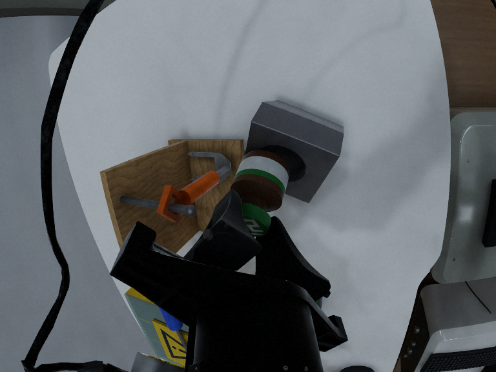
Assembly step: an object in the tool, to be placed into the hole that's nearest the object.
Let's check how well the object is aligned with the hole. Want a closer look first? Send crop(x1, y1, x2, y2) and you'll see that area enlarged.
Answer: crop(190, 90, 320, 220)
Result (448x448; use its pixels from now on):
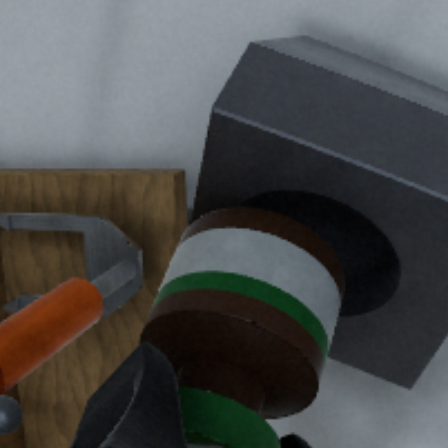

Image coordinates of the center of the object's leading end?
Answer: (262, 264)

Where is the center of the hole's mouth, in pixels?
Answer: (311, 257)

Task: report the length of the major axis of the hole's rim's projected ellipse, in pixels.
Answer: 182 px

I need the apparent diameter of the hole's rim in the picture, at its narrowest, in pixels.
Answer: 115 px

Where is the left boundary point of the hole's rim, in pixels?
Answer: (227, 222)

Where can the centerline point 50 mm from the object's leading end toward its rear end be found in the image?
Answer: (204, 437)

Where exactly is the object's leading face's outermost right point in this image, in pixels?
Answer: (341, 292)

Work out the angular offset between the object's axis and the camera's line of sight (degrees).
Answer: 52°

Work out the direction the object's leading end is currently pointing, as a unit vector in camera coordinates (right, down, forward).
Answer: [0.29, -0.79, 0.55]

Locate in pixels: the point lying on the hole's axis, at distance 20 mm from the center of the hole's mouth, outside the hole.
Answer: (286, 319)

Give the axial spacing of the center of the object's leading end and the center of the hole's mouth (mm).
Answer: 4.1 mm

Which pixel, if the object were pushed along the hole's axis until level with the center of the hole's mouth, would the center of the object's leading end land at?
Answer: (268, 252)

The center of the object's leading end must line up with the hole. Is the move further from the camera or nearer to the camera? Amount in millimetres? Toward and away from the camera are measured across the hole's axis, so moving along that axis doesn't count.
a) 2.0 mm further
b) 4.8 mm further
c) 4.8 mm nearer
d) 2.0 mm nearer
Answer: c

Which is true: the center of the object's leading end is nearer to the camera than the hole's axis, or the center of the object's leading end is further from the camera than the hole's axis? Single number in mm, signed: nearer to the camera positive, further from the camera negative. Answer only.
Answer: -4.8

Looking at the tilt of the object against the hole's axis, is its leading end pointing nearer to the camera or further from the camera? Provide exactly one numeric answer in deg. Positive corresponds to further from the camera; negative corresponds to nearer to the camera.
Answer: 1
